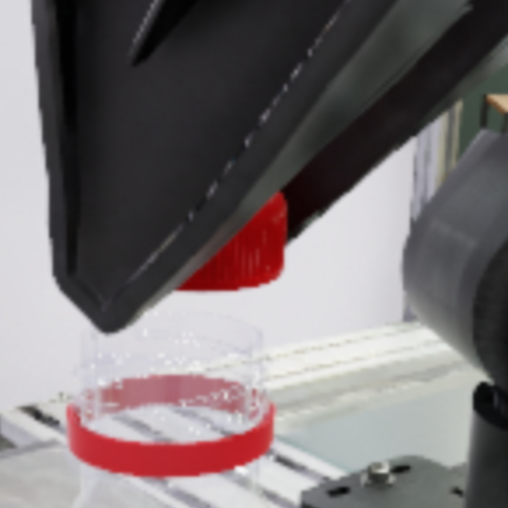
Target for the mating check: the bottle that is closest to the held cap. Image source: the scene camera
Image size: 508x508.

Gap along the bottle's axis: 8 mm
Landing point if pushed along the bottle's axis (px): (181,316)
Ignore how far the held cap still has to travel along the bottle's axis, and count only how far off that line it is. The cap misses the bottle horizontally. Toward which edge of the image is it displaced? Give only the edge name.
right
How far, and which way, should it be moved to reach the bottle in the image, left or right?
1 mm left
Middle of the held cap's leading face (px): (182,260)
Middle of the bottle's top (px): (174,334)
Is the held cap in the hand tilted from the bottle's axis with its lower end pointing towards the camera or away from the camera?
Away
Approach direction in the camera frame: [-0.10, 0.96, 0.27]
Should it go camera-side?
Yes.
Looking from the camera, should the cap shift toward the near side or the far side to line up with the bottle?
Near side
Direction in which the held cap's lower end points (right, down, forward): [-0.15, 0.94, 0.31]
